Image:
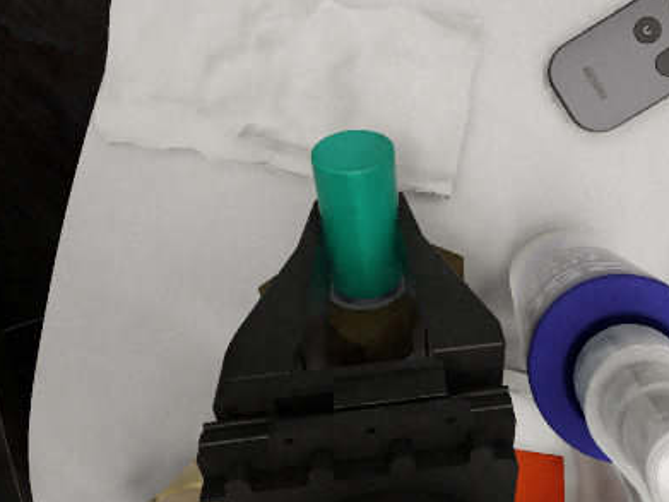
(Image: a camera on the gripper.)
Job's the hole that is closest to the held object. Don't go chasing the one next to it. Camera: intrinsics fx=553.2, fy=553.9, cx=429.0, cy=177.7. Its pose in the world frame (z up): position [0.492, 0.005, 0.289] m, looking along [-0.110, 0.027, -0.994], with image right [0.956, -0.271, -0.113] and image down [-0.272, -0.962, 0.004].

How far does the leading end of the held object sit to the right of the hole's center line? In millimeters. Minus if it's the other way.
0.1
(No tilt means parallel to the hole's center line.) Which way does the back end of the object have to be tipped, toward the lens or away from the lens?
Away from the lens
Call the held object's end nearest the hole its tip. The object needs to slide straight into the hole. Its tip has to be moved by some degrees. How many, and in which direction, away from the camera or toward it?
5 degrees, toward the camera.
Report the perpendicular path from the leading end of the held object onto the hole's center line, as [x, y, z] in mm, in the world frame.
[-0.2, 0.2, -0.3]
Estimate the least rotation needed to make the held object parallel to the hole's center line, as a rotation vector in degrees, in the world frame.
[-5, 0, 2]
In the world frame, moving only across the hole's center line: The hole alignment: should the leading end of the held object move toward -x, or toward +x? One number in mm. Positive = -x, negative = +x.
0.2
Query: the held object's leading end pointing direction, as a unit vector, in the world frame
[-0.26, -0.79, -0.55]
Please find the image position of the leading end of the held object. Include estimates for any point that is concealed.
(367, 273)
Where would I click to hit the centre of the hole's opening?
(367, 280)
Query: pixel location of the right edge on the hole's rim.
(404, 274)
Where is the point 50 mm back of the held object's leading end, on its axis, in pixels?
(354, 172)
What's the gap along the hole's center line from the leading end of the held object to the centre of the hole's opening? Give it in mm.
3.7 mm
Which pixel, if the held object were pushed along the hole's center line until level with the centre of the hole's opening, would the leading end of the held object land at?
(368, 280)
